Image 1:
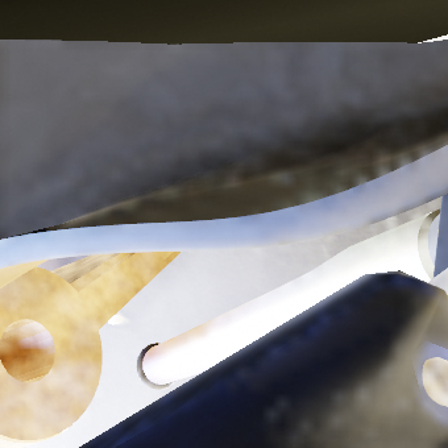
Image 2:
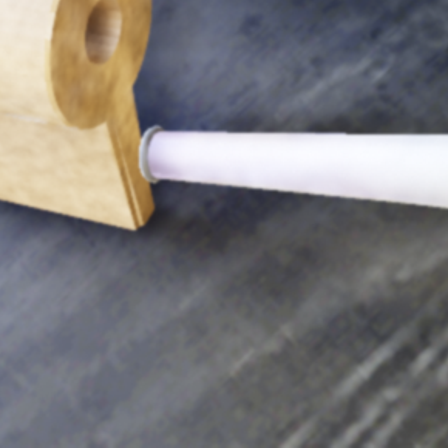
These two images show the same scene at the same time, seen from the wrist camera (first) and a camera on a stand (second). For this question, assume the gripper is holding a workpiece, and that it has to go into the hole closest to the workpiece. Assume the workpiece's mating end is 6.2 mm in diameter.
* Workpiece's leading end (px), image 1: (156,367)
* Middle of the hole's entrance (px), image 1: (27,350)
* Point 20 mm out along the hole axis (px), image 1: (129,314)
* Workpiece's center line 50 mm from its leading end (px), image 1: (400,271)
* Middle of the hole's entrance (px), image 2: (103,30)
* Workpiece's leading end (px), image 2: (151,154)
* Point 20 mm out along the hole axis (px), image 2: (262,59)
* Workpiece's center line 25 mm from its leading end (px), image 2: (362,166)
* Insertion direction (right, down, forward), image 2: [-0.92, -0.13, 0.37]
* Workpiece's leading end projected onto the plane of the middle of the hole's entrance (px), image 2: (73,137)
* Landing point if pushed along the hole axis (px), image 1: (107,383)
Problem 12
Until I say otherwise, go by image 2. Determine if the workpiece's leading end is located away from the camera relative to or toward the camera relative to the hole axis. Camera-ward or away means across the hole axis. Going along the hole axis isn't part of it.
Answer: Toward
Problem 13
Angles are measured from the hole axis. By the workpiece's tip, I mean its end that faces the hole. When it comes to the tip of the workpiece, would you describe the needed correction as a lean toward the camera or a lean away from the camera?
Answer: Toward
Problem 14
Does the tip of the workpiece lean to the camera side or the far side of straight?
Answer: It leans to the far side, by 1.6°.
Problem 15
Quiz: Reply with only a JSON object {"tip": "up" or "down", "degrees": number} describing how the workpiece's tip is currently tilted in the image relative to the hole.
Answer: {"tip": "down", "degrees": 7.4}
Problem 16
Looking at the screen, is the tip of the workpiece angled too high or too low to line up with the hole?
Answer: Too low
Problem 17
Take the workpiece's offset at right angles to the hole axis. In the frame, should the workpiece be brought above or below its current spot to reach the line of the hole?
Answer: Above
